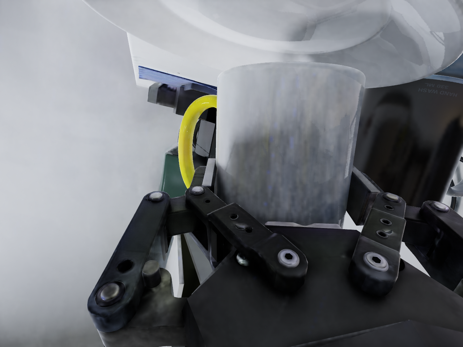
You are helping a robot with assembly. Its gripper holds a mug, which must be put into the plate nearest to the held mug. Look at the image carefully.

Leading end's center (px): [287, 77]
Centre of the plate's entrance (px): [253, 47]
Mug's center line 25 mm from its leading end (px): [283, 121]
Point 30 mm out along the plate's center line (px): [242, 99]
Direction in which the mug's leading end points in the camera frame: [0.03, -0.98, -0.22]
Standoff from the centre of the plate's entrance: 12.9 mm
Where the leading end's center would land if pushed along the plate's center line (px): [293, 53]
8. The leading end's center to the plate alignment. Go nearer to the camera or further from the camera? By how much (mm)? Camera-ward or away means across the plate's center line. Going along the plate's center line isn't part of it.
3.7 mm further
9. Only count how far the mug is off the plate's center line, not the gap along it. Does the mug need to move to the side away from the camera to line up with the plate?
Yes
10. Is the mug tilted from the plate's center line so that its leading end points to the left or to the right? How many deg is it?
10.2° left
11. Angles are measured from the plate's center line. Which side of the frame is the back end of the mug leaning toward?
Right
